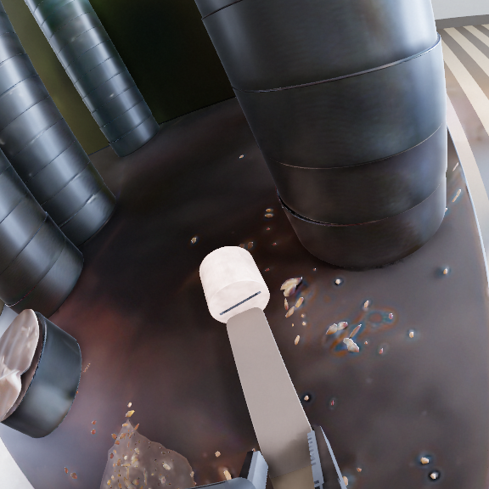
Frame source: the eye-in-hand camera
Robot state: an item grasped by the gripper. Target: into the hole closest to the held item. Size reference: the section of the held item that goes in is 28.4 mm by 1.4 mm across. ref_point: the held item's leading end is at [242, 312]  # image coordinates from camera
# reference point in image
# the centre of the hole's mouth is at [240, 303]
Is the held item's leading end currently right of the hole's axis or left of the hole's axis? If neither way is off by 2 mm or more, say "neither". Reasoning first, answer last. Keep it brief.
Leading end at [242, 312], hole at [240, 303]
Gap along the axis ≈ 8.9 mm
Pushed straight in, it lands at [239, 303]
Its miss has a component of 0.8 px left
Scale that way ≈ 1.37 px/mm
Offset = 0.8 / 1.37 = 0.6 mm
Final answer: neither
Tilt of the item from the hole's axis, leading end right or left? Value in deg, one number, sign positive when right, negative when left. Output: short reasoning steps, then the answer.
Leading end at [242, 312]
50 mm back along its center line: [261, 371]
If it were straight, that would be at [266, 370]
The difference has a component of 4.3 px left
At about 1.65 px/mm, that's 4.3 / 1.65 = 2.6 mm
Its back end leans asin(2.6 / 50) = 3° that way, so its leading end points right
Final answer: 3
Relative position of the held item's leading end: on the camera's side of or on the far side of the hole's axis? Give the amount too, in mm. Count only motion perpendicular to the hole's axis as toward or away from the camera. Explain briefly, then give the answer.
Leading end at [242, 312], hole at [240, 303]
Gap along the axis ≈ 8.9 mm
Pushed straight in, it lands at [239, 303]
Its miss has a component of 0.3 px towards the camera
Scale that way ≈ 0.89 px/mm
Offset = 0.3 / 0.89 = 0.3 mm
Final answer: 0.3 mm to the camera's side
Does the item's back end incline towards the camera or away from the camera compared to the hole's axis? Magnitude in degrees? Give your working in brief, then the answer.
If it were straight, the item would be seen about 51° from end-on
It's seen about 51° from end-on
Its back end leans 51 - 51 = 0°
Final answer: 0°
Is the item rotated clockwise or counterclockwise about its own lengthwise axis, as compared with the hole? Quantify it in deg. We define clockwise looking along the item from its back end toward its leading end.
6° clockwise
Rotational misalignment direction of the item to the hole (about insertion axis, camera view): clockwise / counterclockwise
clockwise
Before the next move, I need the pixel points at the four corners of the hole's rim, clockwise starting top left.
[222, 312], [256, 292], [257, 294], [223, 313]
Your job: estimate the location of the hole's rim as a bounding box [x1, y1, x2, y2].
[222, 292, 257, 313]
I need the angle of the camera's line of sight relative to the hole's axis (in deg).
49
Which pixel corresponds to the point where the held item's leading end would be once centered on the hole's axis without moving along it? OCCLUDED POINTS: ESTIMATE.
[243, 312]
